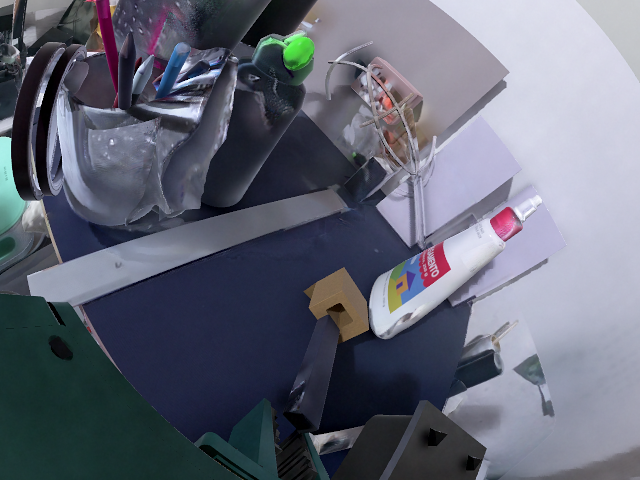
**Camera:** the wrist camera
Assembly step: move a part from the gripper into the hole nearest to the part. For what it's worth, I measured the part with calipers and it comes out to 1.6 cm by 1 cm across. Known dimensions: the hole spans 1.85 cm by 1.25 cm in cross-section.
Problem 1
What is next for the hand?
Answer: Tilt the part's rear end 3° right and 3° away from the camera, pivoting on its leading end. Shift the part 6.6 mm right and 7.5 mm towards the camera. Then slide it straight in.
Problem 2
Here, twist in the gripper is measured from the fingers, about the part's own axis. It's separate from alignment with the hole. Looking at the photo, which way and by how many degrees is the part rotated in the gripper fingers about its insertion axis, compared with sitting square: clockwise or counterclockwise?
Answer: clockwise, 14°
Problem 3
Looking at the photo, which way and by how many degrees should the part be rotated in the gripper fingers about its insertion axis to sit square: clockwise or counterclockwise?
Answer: counterclockwise, 14°
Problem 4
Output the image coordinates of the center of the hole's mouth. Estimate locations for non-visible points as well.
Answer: (339, 315)
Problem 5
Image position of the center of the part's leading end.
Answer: (329, 324)
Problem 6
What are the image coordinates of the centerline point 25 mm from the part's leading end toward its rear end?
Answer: (323, 343)
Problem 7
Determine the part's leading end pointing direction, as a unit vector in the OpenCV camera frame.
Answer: [0.17, -0.22, 0.96]
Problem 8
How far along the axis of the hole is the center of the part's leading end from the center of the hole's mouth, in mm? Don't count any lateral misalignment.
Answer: 1.7 mm
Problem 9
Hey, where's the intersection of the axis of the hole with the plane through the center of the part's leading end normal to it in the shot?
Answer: (339, 317)
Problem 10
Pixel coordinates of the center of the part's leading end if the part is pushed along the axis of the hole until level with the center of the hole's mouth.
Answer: (329, 323)
